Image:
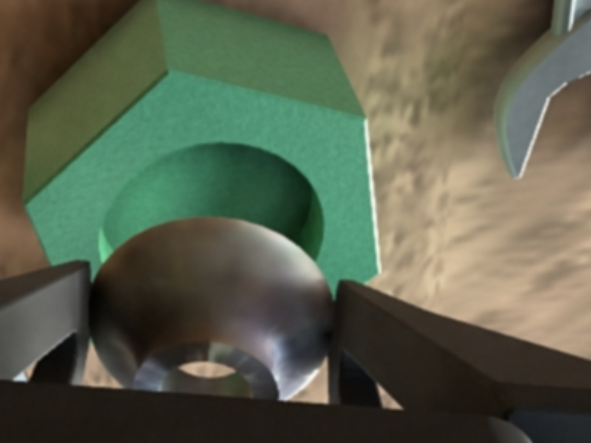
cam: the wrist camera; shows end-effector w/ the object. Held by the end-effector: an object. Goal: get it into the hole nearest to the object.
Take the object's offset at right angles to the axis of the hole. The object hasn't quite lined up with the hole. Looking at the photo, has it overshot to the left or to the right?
It has overshot to the left.

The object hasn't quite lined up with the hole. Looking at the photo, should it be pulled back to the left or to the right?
It should be pulled back to the right.

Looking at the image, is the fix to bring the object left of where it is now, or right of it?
The fix is to bring it right.

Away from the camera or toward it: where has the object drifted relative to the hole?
Toward it

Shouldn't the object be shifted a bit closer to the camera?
No

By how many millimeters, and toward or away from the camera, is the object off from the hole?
4 mm toward the camera.

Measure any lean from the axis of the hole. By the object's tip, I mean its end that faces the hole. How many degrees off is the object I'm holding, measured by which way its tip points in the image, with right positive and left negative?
9°

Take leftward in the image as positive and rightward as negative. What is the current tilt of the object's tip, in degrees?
-9°

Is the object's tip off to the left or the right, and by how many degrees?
The right, 9°
